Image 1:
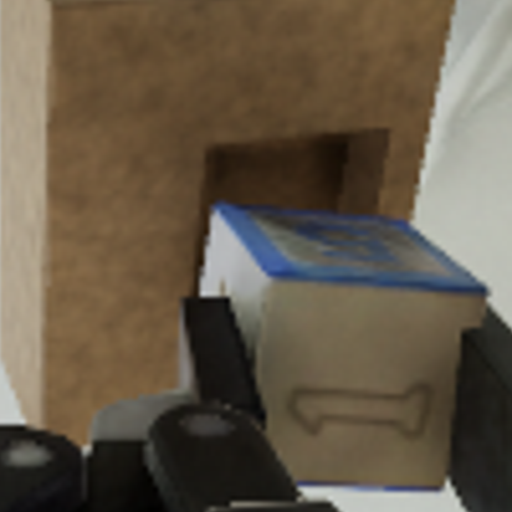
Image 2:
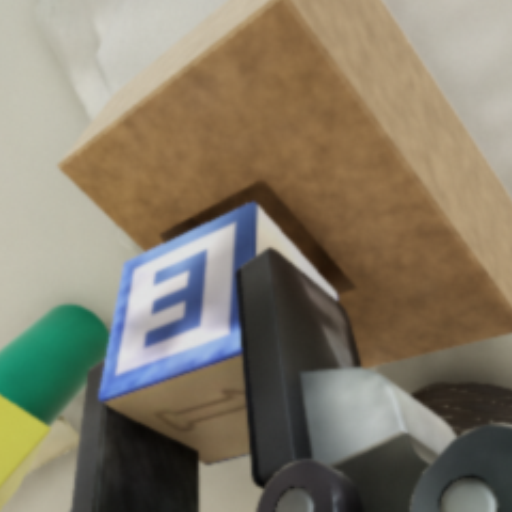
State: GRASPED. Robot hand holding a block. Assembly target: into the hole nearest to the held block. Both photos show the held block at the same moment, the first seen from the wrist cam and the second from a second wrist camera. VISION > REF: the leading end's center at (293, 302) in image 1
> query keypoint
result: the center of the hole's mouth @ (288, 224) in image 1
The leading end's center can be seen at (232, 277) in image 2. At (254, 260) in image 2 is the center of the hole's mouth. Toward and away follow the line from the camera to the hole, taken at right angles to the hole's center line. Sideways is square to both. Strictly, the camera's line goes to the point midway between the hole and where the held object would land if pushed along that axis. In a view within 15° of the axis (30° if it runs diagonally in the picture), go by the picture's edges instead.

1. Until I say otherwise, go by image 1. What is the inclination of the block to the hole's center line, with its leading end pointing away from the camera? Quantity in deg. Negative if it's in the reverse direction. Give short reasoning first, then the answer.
Leading end at (293, 302)
20 mm back along its center line: (335, 356)
If it were straight, that would be at (354, 382)
The difference has a component of 27.8 px towards the camera
At about 5.06 px/mm, that's 27.8 / 5.06 = 5.5 mm
Its back end leans asin(5.5 / 20) = 16° that way, so its leading end points away from the camera
Answer: 16
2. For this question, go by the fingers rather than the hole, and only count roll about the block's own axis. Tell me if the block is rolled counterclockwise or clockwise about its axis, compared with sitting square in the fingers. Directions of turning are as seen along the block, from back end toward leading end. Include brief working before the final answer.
Across its leading end, its midline runs from (276, 392) to (310, 209)
Square in the fingers, that would run from (287, 392) to (299, 208)
So it's rolled about 7° clockwise
Answer: Clockwise
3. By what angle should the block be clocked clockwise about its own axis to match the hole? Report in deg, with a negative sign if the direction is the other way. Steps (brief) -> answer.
Across its leading end, its midline runs from (276, 392) to (310, 209)
Matched to the hole, that would run from (289, 392) to (297, 208)
So it's rolled about 8° clockwise
Answer: -8
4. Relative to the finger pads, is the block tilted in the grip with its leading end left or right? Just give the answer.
Left
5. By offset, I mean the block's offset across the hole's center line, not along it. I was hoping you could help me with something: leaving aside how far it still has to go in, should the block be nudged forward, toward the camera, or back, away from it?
forward
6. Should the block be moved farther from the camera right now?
No
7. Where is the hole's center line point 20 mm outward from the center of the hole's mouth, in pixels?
(346, 292)
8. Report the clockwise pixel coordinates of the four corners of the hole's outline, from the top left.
(206, 146), (392, 126), (362, 293), (189, 318)
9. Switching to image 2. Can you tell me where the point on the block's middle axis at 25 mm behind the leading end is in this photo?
(225, 390)
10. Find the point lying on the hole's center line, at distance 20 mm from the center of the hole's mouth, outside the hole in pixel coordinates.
(224, 330)
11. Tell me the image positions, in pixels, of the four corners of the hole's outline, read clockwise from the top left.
(157, 235), (262, 178), (357, 288), (248, 325)
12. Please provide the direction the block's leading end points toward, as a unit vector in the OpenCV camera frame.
[0.05, -0.80, 0.60]
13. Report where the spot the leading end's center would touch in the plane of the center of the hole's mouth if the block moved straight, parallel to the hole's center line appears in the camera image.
(251, 234)
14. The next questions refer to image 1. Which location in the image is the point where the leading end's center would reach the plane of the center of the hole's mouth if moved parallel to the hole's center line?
(259, 259)
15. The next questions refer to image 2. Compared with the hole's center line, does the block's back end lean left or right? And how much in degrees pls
Right, 16 degrees
